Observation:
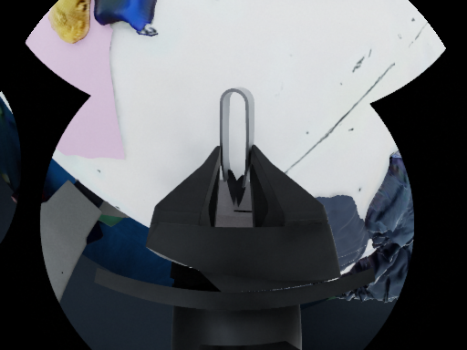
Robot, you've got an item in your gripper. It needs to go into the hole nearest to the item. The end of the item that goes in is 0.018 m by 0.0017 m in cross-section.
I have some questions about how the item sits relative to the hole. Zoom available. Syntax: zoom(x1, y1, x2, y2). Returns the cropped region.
zoom(180, 130, 280, 230)
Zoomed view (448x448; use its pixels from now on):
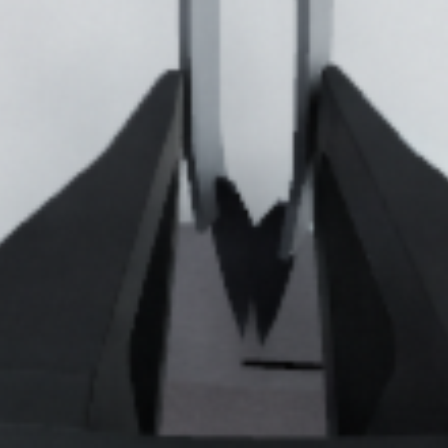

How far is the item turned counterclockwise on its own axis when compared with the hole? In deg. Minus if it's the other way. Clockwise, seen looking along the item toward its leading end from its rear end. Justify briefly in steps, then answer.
Across its leading end, its midline runs from (241, 340) to (262, 350)
Matched to the hole, that would run from (239, 344) to (264, 346)
So it's rolled about 27° clockwise
=> -27

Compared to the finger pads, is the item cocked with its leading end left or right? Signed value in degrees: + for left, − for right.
-2

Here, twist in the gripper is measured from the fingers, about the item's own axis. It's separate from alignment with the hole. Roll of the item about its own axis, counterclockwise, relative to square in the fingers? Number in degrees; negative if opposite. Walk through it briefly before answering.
Across its leading end, its midline runs from (241, 340) to (262, 350)
Square in the fingers, that would run from (239, 345) to (264, 345)
So it's rolled about 33° clockwise
=> -33

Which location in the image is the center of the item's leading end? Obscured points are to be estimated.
(251, 345)

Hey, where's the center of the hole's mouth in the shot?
(284, 365)

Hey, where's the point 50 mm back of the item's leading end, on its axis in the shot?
(255, 144)

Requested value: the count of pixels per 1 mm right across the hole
4.6

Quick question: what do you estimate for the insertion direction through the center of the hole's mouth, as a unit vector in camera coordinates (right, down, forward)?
[-0.01, 0.84, 0.55]

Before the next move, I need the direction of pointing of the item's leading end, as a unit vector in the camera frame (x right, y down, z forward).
[0.00, 0.80, 0.59]

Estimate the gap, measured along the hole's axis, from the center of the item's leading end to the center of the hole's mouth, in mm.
6.0 mm

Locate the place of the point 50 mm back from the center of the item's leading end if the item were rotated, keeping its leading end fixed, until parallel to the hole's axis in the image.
(257, 135)

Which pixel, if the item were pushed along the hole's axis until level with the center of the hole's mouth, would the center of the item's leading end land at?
(251, 365)
